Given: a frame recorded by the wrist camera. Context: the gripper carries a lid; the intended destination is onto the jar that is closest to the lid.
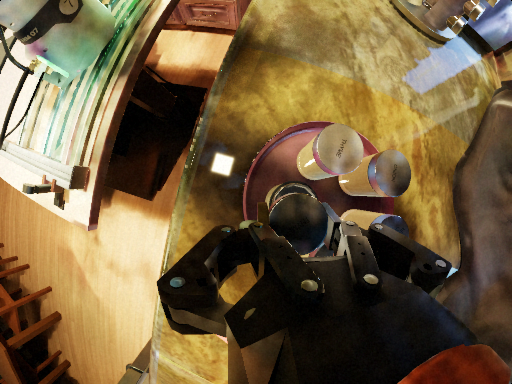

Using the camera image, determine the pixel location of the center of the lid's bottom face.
(295, 222)

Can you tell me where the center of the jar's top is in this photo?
(296, 207)

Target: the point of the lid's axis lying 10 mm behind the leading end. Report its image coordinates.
(297, 224)

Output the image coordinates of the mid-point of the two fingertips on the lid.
(291, 213)

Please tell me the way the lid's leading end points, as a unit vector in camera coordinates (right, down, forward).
[-0.01, -0.01, 1.00]

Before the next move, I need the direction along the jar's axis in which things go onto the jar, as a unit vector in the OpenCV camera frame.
[0.00, 0.00, 1.00]

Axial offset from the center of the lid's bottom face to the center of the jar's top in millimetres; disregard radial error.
Unclear when looking along the axis: probably 2 to 21 mm. A look from the side would settle it.

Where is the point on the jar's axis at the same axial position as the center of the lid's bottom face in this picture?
(300, 208)

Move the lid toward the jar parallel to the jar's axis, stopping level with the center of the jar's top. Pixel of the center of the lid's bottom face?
(291, 220)

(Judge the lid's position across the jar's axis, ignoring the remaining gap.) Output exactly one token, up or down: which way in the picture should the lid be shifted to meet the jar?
up

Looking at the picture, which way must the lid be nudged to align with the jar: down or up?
Up
